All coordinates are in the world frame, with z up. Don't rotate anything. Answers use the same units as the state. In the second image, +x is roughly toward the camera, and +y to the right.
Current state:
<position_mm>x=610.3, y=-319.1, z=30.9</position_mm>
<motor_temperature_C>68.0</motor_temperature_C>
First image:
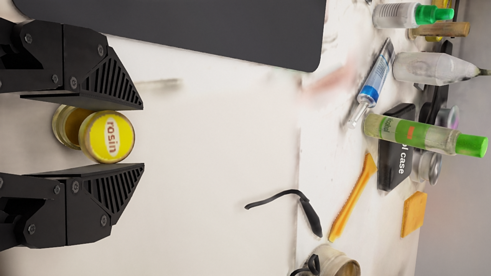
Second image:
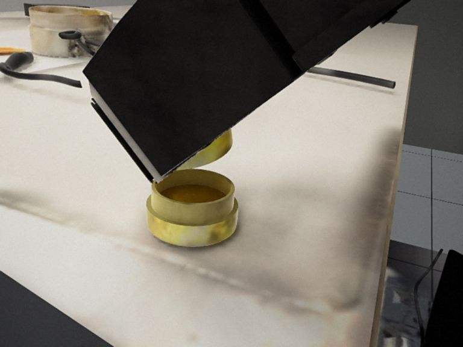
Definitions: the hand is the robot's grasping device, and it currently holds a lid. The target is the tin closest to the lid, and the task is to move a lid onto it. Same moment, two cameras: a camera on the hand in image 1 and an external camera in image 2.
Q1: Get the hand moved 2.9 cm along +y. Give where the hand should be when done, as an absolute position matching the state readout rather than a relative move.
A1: x=610.3, y=-290.1, z=30.9

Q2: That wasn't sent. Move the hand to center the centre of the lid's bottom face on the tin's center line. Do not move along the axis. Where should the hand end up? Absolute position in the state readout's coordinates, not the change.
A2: x=617.3, y=-317.2, z=30.9
